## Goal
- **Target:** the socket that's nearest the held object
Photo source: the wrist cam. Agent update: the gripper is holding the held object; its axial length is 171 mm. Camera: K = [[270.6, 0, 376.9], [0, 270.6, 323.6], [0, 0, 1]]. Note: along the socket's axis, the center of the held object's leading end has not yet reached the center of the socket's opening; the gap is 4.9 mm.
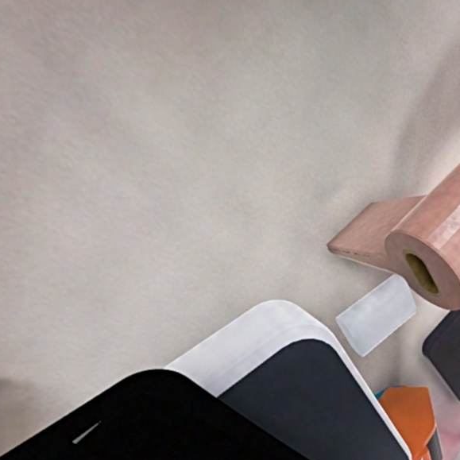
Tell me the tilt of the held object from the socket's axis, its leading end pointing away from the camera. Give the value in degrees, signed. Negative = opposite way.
+8
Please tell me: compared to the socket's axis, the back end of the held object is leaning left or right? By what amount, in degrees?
7° left
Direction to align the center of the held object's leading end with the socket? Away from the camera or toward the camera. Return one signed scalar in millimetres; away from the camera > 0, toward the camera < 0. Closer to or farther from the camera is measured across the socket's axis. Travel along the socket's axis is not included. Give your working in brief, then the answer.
Leading end at (405,293), socket at (422,274)
Gap along the axis ≈ 4.9 mm
Pushed straight in, it lands at (415,282)
Its miss has a component of 10.5 px away from the camera
Scale that way ≈ 1.36 px/mm
Offset = 10.5 / 1.36 = 7.7 mm
So: -7.7
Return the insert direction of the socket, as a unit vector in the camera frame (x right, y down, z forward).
[0.68, -0.72, 0.17]
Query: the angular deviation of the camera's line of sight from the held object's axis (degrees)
64
